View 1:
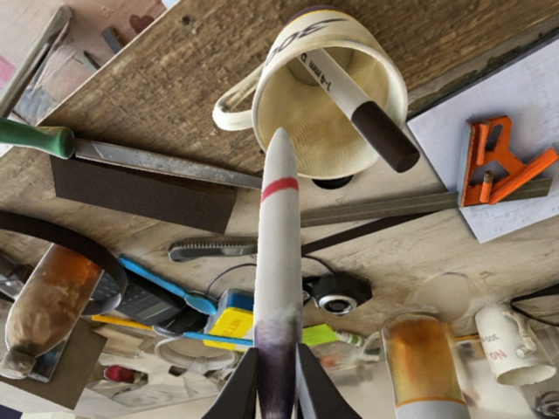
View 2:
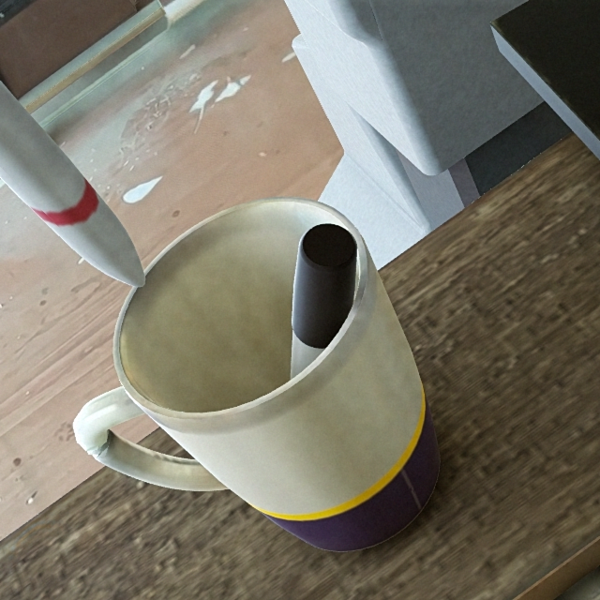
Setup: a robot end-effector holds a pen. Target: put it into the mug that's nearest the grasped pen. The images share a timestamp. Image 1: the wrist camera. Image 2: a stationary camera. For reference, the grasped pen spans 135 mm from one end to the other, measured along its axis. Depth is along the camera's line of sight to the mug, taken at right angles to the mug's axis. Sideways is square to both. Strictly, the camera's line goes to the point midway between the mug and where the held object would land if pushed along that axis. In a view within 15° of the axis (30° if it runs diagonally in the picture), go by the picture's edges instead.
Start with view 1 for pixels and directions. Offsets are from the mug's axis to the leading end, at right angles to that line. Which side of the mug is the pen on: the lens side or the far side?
the lens side
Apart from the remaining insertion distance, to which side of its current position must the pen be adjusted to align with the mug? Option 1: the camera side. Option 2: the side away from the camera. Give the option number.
2
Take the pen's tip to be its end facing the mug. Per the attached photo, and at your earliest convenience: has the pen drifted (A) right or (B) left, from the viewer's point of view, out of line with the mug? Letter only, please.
B
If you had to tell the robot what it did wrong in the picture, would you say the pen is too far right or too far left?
I'd say it's too far left.
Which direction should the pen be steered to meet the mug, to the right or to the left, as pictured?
It should be steered to the right.
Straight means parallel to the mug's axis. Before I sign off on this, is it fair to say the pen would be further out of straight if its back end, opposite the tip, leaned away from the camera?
Yes
